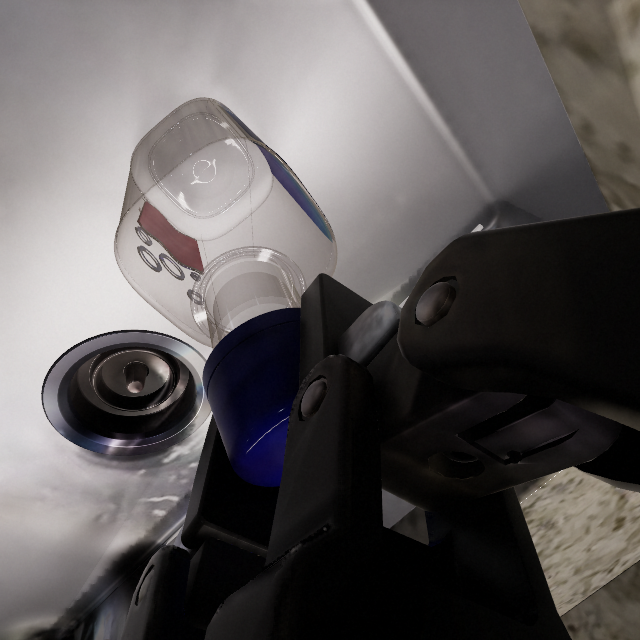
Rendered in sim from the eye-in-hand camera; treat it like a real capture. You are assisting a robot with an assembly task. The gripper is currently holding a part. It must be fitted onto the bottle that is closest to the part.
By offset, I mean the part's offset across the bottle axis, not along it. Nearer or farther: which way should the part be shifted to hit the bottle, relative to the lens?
Farther
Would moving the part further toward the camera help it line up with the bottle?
No
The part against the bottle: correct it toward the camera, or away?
away
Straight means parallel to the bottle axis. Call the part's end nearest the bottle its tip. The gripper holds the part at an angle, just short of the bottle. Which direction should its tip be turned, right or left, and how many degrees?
Right, 5 degrees
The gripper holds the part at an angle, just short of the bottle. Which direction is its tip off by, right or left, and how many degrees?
Left, 5 degrees
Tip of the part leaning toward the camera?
Yes
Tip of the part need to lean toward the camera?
No
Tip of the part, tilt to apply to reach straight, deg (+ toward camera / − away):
-14°
